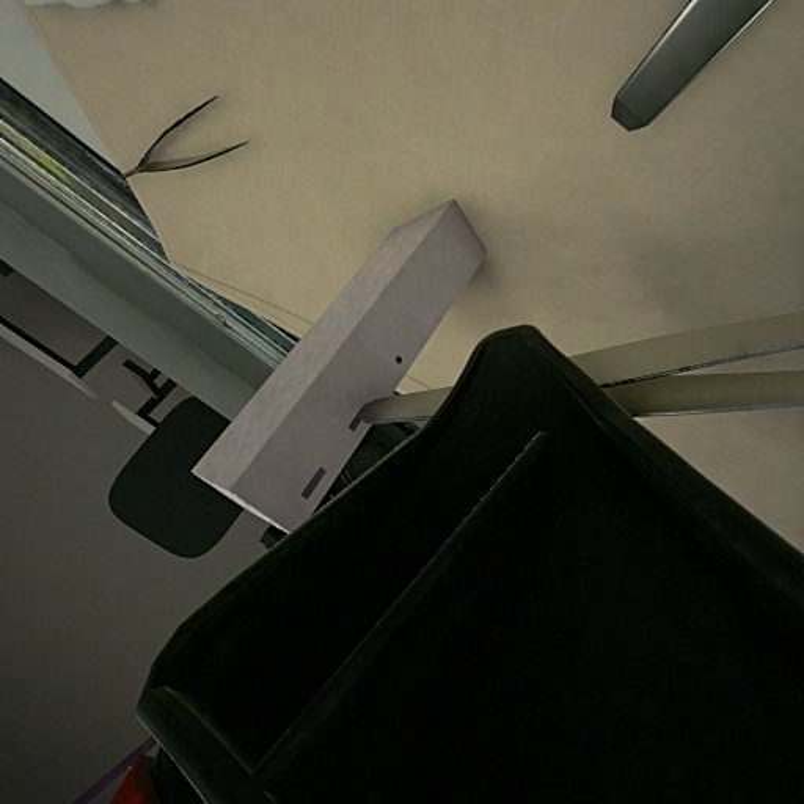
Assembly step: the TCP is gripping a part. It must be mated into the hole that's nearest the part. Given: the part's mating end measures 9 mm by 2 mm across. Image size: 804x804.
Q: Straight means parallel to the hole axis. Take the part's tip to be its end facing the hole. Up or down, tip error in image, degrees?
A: Down 6°

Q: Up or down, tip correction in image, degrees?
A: Up 6°

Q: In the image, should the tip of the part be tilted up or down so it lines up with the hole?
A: up

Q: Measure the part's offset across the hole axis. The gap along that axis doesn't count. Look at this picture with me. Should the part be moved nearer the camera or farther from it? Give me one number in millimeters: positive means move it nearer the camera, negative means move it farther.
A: -3.0 mm

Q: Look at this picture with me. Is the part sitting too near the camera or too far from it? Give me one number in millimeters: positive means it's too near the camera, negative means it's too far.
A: +3.0 mm

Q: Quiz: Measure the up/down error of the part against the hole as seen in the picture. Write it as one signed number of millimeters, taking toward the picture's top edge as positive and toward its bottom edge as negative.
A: +1.4 mm

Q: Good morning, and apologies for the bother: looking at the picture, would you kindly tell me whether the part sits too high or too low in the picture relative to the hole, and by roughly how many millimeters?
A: Too high, by 1.4 mm

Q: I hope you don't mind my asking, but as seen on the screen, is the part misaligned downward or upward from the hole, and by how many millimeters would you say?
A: Upward, 1.4 mm

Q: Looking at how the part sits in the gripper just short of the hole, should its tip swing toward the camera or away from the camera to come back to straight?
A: Its tip should swing 8° away from the camera.

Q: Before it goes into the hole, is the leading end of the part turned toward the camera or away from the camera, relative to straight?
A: toward
